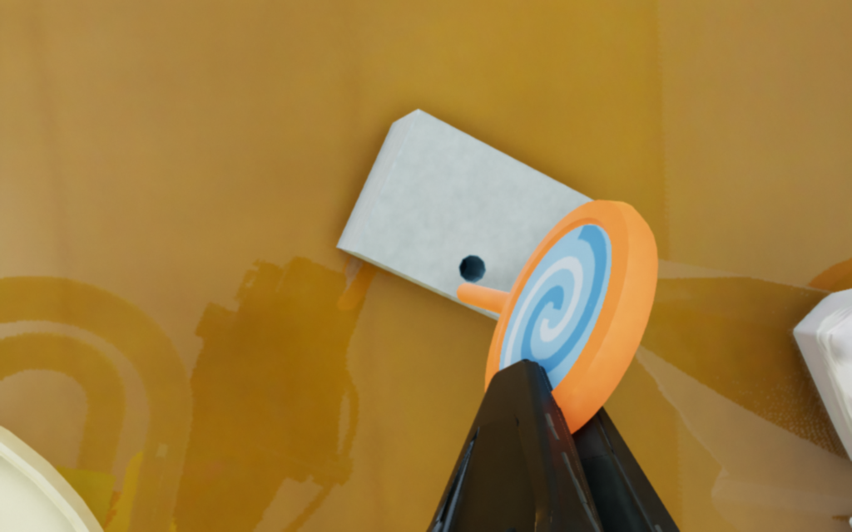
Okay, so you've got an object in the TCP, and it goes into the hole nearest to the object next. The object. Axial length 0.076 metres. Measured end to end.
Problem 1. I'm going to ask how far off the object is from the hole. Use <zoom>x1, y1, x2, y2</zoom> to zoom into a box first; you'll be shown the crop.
<zoom>390, 230, 510, 350</zoom>
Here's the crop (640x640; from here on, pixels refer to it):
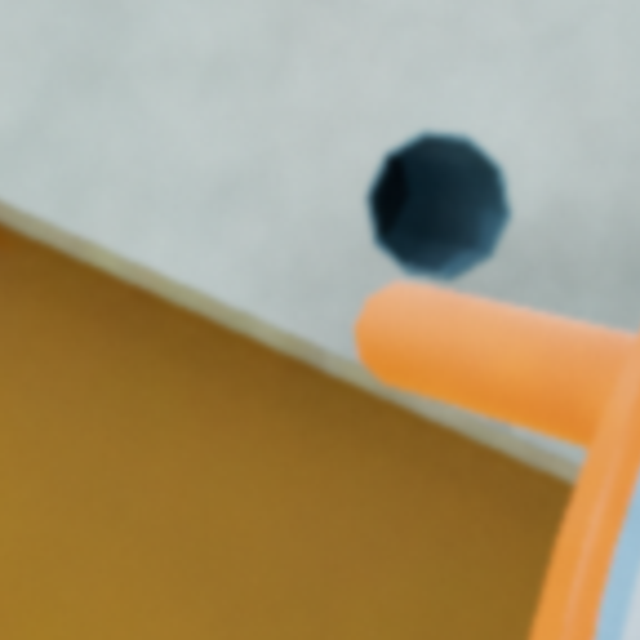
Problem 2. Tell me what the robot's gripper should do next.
Shift the object 5.9 mm toward the top of the picture and 3.7 mm away from the viewer. Then slide it straight in.
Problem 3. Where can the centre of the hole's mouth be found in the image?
(438, 205)
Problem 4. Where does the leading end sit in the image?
(396, 331)
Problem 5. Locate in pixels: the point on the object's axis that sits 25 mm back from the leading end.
(594, 386)
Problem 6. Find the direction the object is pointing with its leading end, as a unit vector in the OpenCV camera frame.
[-0.25, -0.05, 0.97]
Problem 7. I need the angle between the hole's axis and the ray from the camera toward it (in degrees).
18 deg
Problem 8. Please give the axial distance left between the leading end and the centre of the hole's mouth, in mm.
9.8 mm
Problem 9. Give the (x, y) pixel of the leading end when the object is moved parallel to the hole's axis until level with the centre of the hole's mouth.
(332, 311)
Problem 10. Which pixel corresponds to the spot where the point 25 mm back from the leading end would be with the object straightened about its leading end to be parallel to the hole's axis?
(597, 393)
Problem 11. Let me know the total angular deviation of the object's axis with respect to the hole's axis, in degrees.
1 deg
